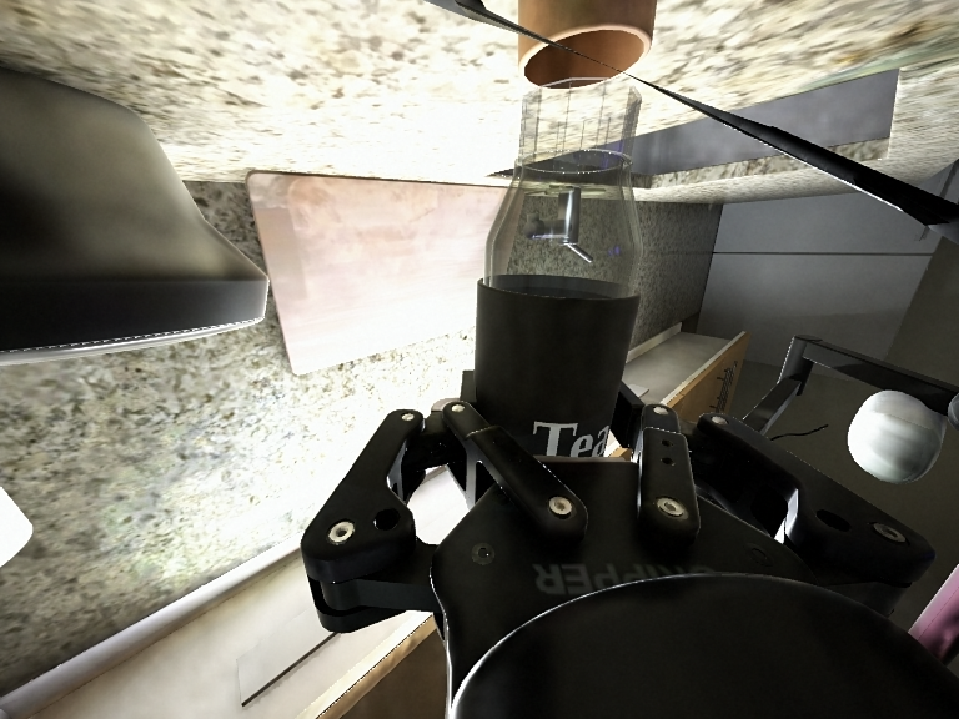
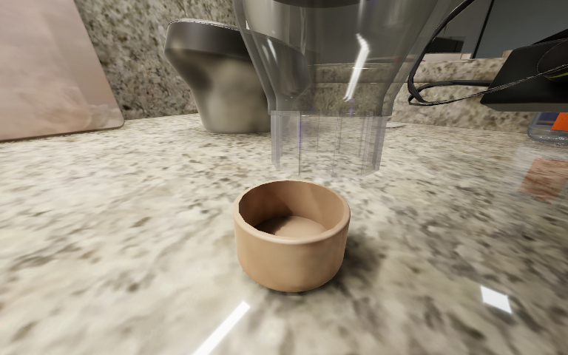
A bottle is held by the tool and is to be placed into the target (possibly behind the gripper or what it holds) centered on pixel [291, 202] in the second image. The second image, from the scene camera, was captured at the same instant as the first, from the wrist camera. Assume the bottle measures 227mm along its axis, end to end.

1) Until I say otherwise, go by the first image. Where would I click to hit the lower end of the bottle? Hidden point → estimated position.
[578, 103]
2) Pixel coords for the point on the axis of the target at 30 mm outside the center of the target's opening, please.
[575, 157]
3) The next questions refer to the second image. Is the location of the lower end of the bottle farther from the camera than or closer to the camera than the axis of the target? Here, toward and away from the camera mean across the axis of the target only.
Farther
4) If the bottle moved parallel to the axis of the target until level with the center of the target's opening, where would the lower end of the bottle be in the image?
[319, 197]
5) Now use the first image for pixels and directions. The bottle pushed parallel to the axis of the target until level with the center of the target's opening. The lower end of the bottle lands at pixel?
[582, 45]
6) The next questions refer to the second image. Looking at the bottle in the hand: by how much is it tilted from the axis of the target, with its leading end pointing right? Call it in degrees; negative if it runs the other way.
1
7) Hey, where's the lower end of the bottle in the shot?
[323, 162]
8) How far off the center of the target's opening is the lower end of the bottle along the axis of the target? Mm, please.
15.8 mm
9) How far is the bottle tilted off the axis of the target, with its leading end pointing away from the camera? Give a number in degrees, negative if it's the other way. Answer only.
-5
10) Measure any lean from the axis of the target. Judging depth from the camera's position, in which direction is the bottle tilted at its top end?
Away from the camera's position
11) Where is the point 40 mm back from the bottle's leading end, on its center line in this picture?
[330, 45]
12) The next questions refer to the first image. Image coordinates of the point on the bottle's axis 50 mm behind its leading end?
[559, 252]
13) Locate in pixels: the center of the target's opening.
[581, 64]
